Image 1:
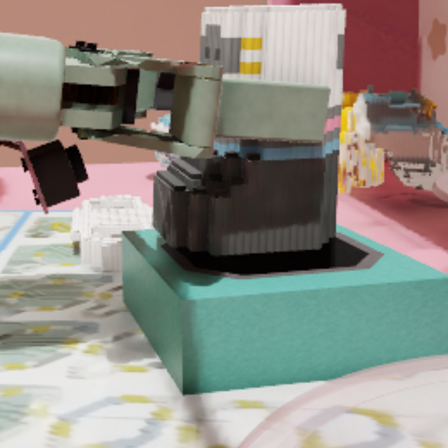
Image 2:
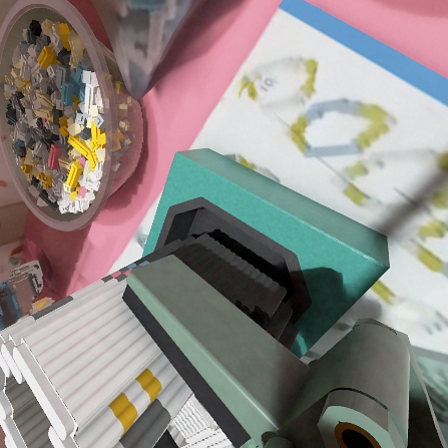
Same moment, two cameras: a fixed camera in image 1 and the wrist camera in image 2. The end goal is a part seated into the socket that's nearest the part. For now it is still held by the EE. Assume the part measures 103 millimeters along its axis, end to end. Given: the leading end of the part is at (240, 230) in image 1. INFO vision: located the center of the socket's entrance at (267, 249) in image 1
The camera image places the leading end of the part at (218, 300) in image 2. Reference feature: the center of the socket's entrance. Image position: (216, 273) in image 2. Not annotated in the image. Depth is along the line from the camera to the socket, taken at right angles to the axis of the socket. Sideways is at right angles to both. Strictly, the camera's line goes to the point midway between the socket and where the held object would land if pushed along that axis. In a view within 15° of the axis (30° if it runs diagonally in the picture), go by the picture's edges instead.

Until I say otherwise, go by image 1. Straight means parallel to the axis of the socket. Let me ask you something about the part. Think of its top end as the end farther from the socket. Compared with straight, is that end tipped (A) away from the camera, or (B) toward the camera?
B
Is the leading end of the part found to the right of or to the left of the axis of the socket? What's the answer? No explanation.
left
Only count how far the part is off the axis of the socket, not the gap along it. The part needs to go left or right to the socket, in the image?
Right
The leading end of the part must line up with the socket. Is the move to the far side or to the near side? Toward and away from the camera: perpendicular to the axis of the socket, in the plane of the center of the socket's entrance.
near side
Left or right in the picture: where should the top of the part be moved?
Left
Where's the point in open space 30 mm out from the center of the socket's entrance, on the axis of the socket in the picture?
(268, 186)
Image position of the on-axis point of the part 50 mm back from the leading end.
(244, 126)
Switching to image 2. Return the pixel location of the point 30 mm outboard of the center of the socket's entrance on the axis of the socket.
(189, 298)
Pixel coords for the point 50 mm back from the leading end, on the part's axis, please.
(165, 353)
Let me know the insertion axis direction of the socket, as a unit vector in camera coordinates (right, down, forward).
[0.62, -0.23, 0.75]
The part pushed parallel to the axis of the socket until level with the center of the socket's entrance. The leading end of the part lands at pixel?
(223, 294)
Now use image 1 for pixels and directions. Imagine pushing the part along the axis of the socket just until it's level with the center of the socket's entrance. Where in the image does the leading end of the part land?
(240, 245)
